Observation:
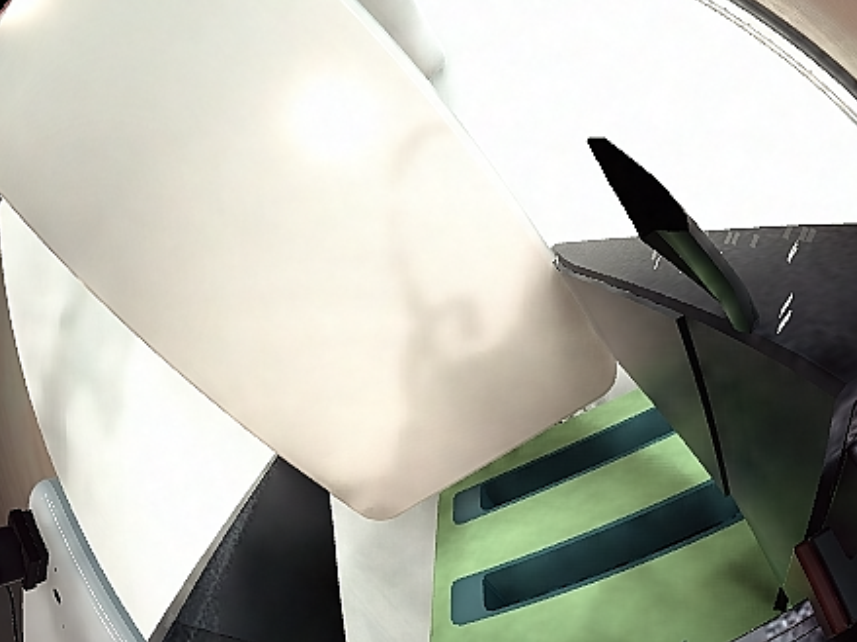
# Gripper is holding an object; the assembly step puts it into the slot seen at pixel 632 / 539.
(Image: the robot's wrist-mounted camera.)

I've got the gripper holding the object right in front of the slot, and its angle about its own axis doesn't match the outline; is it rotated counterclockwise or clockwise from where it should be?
It's rotated 2° counterclockwise from where it should be.
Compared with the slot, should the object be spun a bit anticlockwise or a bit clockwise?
clockwise
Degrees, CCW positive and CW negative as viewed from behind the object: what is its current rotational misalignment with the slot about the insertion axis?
2°
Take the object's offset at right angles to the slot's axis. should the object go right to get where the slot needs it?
yes
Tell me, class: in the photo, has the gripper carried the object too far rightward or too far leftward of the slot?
It has carried it too far leftward.
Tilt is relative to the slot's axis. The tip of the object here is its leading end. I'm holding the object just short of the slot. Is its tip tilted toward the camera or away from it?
Away from the camera.
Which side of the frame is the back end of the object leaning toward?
Left
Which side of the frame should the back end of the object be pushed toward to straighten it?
Right
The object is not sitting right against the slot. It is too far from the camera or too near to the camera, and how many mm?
Too far from the camera, by 30.0 mm.
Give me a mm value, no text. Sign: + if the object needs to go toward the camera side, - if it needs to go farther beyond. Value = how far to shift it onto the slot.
30.0
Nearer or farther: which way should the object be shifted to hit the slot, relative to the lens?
Nearer
